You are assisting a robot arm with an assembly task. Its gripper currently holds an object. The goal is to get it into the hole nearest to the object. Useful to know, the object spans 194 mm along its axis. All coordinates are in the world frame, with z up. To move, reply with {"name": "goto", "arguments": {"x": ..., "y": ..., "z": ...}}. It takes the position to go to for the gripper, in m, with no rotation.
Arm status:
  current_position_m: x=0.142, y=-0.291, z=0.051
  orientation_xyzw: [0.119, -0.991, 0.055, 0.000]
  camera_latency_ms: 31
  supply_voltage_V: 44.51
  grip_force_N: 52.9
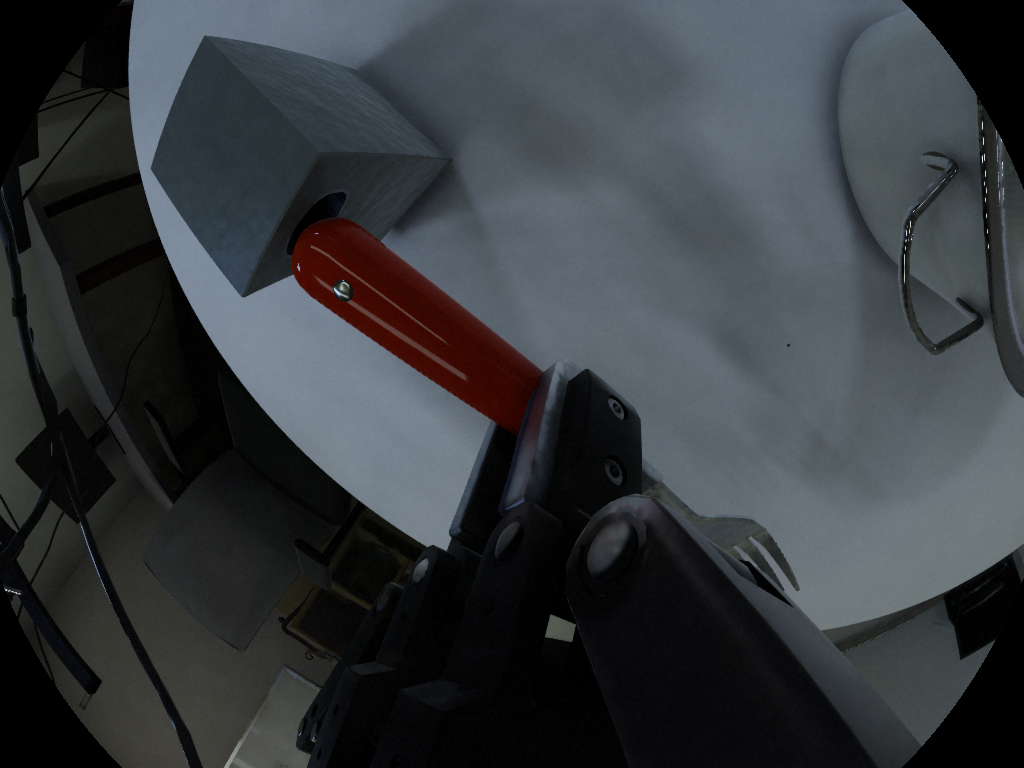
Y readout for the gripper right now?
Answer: -0.291
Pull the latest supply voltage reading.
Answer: 44.51 V
